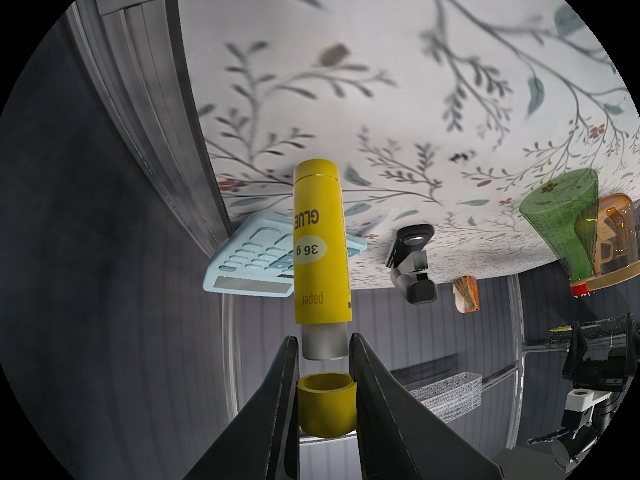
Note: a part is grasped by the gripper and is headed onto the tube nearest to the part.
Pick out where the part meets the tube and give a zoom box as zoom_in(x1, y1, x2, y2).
zoom_in(270, 310, 380, 420)
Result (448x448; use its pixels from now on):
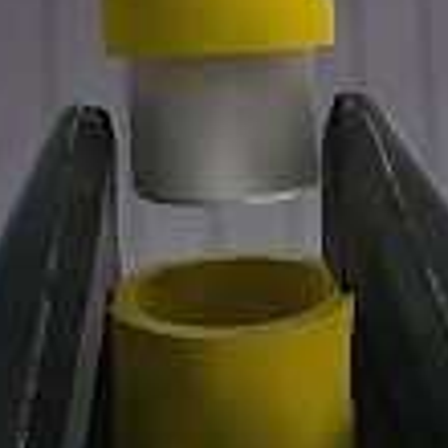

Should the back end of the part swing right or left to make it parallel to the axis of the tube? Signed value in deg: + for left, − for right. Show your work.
Leading end at (231, 289)
10 mm back along its center line: (236, 372)
If it were straight, that would be at (235, 375)
The difference has a component of 1.1 px right
At about 9.64 px/mm, that's 1.1 / 9.64 = 0.1 mm
Its back end leans asin(0.1 / 10) = 1° that way, so its leading end points left
=> 1

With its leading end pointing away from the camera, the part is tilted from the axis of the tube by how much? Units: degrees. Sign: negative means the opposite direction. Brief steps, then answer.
Leading end at (231, 289)
10 mm back along its center line: (236, 372)
If it were straight, that would be at (235, 375)
The difference has a component of 2.9 px farther from the camera
At about 3.13 px/mm, that's 2.9 / 3.13 = 0.9 mm
Its back end leans asin(0.9 / 10) = 5° that way, so its leading end points closer to the camera
=> -5

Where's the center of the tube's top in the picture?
(225, 192)

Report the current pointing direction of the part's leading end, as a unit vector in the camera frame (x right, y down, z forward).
[-0.06, -0.97, 0.23]

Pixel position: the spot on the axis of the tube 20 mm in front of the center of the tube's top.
(234, 364)

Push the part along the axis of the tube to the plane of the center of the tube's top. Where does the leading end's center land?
(226, 196)
